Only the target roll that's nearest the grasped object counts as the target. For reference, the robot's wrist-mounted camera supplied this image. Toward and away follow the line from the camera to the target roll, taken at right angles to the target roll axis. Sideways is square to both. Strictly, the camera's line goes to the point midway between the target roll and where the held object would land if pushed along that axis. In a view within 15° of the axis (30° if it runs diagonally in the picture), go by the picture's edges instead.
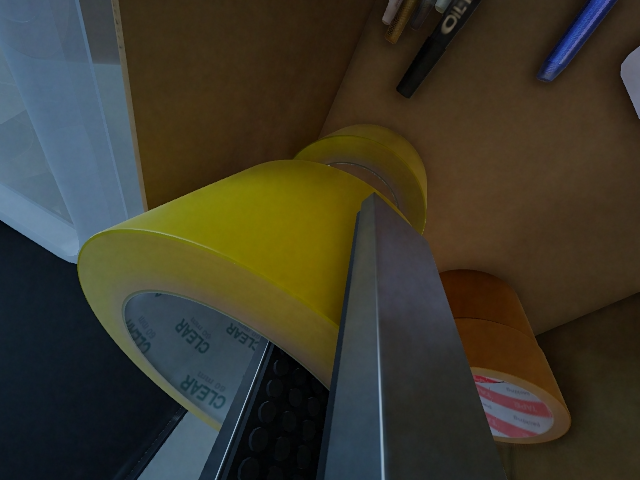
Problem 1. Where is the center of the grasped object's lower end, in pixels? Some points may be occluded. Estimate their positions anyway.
(306, 275)

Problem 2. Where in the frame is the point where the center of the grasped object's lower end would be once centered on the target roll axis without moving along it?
(301, 280)

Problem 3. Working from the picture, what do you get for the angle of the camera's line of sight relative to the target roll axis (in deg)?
31 degrees

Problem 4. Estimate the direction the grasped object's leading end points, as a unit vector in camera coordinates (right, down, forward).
[0.35, -0.50, 0.79]

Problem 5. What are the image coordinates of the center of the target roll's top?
(344, 216)

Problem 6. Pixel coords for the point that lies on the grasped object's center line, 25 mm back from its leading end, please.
(284, 311)

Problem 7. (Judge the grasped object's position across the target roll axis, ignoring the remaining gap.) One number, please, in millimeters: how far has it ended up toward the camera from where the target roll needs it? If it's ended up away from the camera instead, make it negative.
+5 mm

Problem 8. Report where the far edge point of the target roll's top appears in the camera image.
(314, 261)

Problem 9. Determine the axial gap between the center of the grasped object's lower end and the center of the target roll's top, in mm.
80 mm
